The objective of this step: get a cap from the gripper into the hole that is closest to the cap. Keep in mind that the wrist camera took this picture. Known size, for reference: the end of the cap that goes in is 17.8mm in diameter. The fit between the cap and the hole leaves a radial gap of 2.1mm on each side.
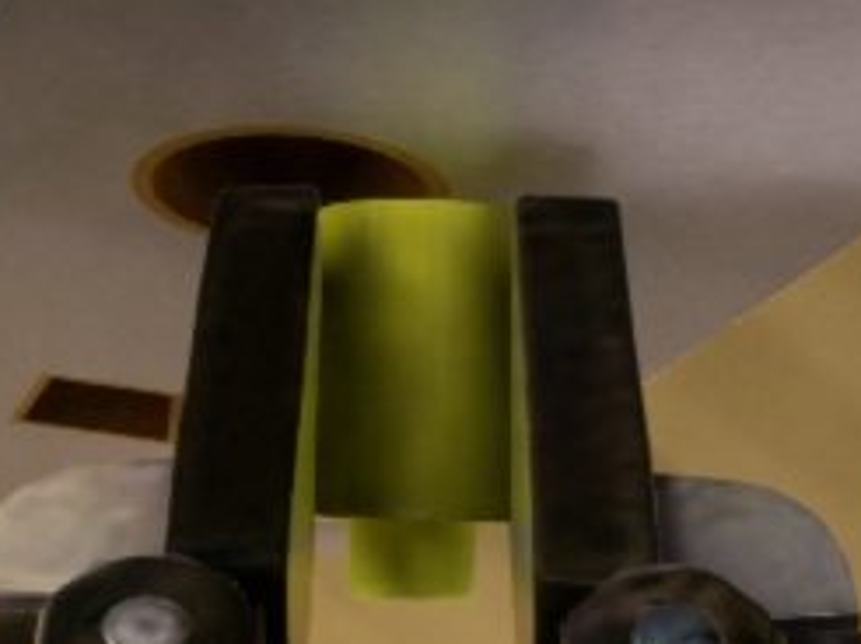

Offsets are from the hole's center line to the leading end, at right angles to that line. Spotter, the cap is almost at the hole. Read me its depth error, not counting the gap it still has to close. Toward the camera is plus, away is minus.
+7.6 mm
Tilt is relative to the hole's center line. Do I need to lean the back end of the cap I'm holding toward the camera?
Yes.
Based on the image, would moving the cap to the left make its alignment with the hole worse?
No
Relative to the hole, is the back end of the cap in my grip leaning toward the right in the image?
Yes
